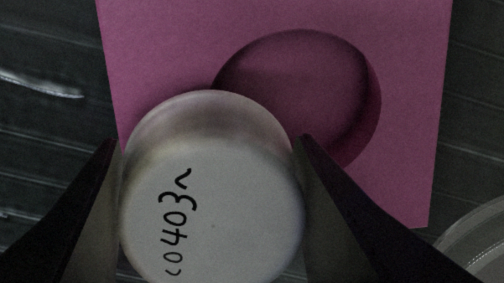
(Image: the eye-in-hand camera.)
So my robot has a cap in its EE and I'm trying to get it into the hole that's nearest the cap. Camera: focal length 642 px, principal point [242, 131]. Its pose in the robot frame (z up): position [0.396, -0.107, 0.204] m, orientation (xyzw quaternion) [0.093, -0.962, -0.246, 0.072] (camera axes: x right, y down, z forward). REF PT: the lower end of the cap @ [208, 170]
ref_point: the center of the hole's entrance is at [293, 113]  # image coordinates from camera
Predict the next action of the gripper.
Tilt the cap's back end 6.4 degrees away from the viewer, pivoting on its leading end. Move the cap 23 mm to the right and 7 mm toward the viewer. Then slide it straight in.
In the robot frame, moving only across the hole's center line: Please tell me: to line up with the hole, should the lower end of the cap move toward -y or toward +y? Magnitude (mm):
-y, 15 mm
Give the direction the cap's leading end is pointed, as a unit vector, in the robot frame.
[-0.04, 0.11, -0.99]
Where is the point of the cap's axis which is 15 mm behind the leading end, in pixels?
[211, 200]
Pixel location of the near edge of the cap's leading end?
[189, 91]
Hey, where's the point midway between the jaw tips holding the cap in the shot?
[203, 146]
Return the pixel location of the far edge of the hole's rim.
[306, 184]
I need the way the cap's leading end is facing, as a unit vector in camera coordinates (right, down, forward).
[-0.08, -0.39, 0.92]
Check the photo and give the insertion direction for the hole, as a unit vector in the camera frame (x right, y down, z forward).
[-0.09, -0.49, 0.87]
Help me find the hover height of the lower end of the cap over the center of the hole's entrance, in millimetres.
7 mm
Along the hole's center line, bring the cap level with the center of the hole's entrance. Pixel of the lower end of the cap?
[207, 155]
